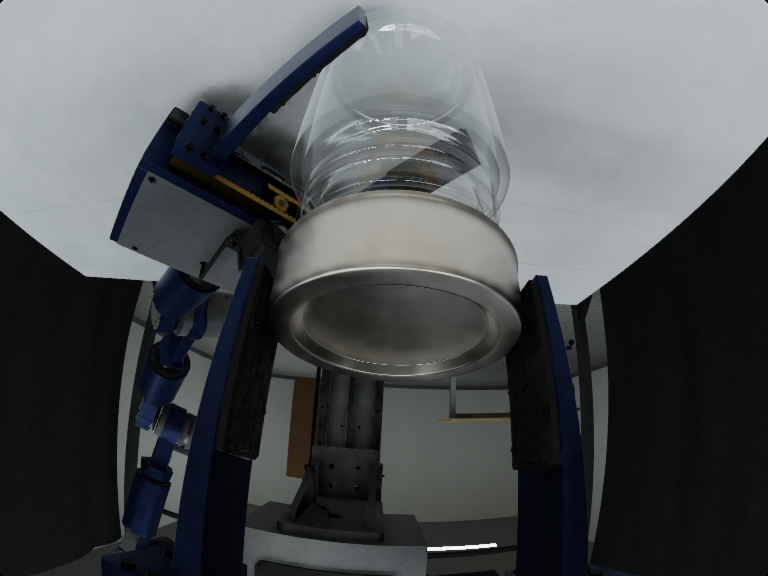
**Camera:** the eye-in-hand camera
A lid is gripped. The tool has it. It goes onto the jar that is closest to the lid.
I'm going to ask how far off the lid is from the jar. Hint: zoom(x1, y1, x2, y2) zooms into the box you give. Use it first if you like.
zoom(200, 70, 630, 500)
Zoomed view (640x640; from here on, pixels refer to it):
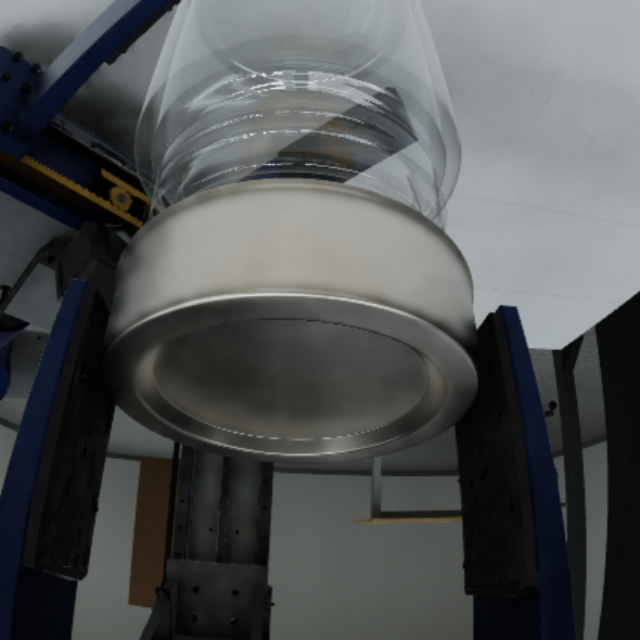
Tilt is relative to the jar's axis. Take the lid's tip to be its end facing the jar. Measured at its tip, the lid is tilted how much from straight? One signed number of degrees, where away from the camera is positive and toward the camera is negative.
+10°
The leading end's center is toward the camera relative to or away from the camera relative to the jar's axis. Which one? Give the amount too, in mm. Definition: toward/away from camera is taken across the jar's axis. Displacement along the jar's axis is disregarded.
Away, 6 mm
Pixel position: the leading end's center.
(293, 316)
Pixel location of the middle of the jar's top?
(294, 262)
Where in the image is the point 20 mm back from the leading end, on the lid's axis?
(289, 405)
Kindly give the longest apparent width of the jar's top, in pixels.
298 px
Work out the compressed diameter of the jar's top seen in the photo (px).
160 px
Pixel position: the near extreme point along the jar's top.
(297, 160)
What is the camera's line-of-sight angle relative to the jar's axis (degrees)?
59 deg
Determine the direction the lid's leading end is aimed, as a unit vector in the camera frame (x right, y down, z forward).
[0.05, -0.83, 0.55]
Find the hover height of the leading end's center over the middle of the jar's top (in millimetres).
9 mm
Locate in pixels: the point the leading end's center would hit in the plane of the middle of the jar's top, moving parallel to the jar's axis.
(294, 277)
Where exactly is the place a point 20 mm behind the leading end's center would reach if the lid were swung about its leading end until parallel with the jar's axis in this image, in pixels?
(288, 411)
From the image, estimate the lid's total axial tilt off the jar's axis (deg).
10 deg
